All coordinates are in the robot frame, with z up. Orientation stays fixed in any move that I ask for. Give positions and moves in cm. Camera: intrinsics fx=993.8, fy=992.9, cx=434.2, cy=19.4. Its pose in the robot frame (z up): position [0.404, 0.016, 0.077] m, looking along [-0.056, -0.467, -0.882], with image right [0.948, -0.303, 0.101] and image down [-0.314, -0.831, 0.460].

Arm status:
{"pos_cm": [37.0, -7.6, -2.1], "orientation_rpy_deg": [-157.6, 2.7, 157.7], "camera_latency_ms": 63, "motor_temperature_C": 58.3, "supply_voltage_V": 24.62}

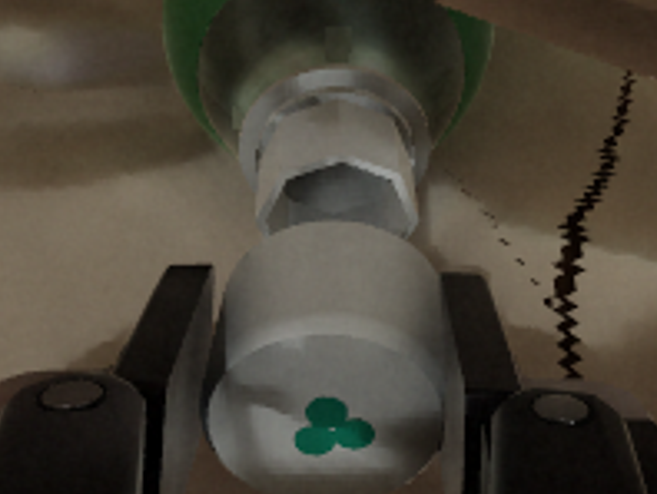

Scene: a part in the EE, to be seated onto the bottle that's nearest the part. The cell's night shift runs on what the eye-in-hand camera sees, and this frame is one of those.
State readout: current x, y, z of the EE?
[37.0, -7.6, -2.1]
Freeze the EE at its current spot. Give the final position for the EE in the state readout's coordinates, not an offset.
[37.0, -7.6, -2.1]
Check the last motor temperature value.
58.3 C
